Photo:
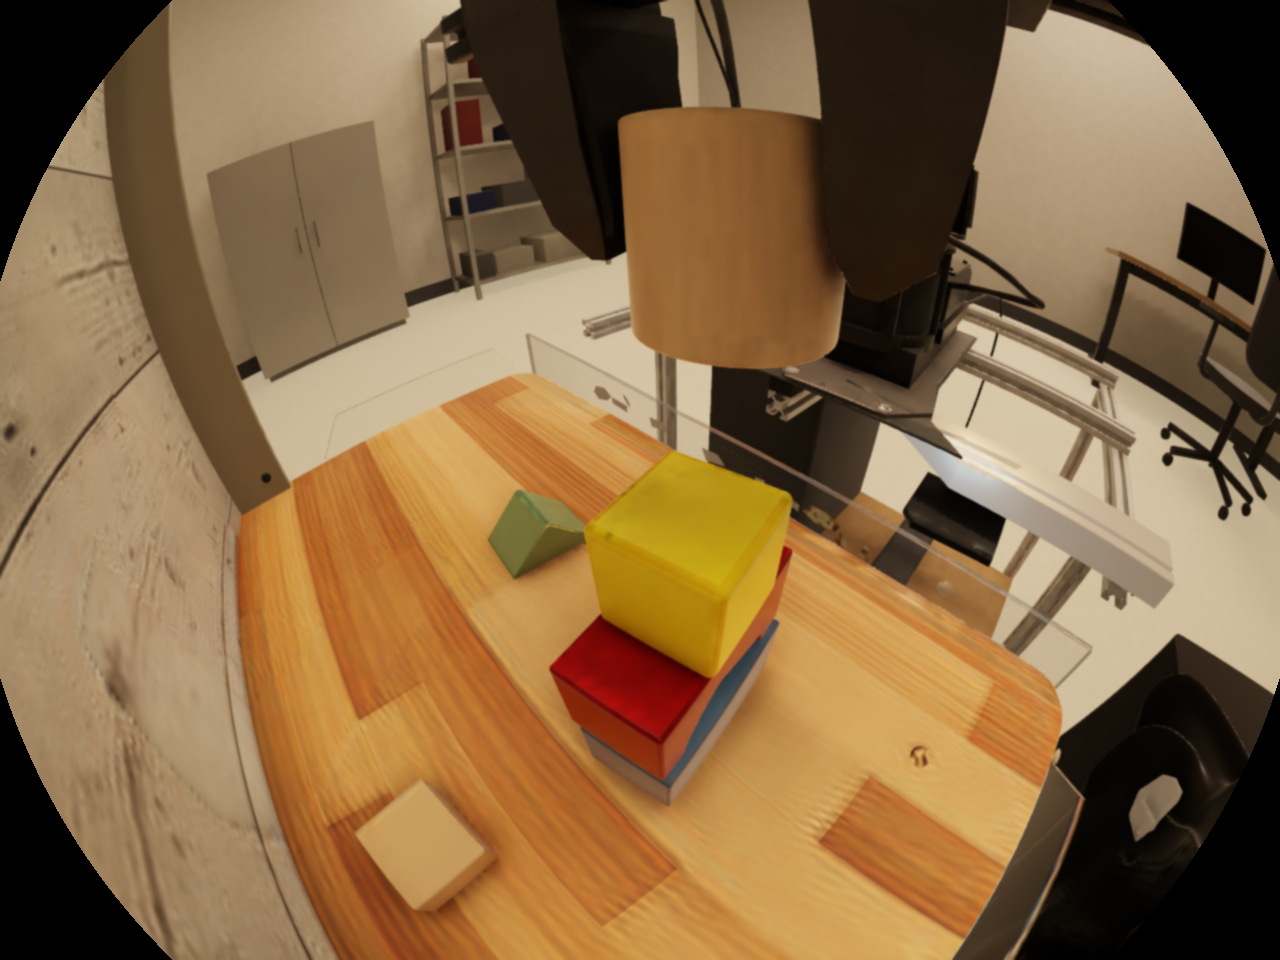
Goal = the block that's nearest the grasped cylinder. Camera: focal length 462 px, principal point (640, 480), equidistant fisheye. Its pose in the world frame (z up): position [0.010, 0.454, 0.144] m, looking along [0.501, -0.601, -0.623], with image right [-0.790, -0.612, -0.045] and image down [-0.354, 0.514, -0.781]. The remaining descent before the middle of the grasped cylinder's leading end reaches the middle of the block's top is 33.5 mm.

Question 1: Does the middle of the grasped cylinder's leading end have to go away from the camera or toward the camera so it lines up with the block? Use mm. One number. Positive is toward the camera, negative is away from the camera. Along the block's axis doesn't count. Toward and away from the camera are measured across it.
1.0
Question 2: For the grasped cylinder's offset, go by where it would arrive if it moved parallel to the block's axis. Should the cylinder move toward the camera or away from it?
toward
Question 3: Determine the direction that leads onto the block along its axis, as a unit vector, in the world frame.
[0.00, 0.00, -1.00]
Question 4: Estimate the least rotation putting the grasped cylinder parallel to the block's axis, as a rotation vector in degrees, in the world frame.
[0, 0, 0]
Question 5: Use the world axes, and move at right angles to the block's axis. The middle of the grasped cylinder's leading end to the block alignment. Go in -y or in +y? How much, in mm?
+y, 3.4 mm
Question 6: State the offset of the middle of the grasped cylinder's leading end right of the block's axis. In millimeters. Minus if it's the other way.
5.1
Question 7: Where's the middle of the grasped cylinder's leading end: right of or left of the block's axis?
Right
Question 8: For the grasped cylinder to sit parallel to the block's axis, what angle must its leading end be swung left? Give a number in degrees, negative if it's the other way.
0
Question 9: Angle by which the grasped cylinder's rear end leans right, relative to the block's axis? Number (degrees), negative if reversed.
0
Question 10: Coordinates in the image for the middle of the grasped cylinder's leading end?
(734, 327)
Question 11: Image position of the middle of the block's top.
(693, 508)
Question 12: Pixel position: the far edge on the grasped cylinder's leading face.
(732, 299)
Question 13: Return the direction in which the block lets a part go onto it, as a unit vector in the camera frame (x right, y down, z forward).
[0.04, 0.78, 0.62]
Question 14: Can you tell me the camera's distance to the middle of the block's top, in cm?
8.3 cm
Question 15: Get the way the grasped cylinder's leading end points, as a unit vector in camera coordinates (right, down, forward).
[0.05, 0.78, 0.62]
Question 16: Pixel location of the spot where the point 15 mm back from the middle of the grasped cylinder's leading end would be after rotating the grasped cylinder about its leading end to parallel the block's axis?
(738, 223)
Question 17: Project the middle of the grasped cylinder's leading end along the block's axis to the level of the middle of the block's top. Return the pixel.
(722, 506)
